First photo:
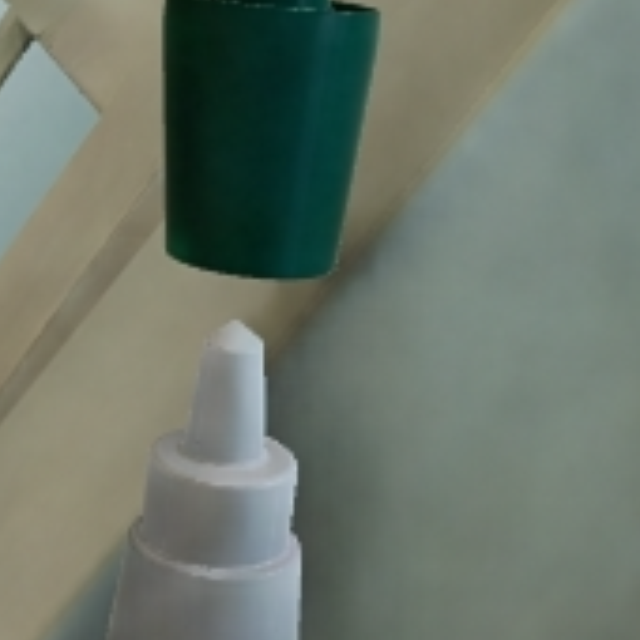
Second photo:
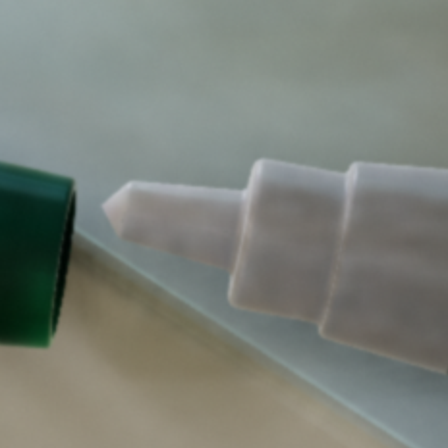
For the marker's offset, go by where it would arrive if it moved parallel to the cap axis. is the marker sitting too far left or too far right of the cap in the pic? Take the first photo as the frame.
too far left

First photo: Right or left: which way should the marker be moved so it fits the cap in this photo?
right

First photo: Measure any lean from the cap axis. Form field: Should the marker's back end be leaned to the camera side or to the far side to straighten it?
The back end should be leaned 4.1° to the camera side.

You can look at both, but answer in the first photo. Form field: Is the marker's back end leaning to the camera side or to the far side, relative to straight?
The back end leans 4.1° to the far side.

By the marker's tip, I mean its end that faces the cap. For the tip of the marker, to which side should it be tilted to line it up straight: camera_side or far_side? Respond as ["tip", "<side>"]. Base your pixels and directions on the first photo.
["tip", "far_side"]

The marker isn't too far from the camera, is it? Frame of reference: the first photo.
No, it isn't.

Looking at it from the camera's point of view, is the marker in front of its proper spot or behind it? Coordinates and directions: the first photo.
front

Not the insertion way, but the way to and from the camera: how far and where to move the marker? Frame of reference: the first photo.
9.9 mm farther from the camera
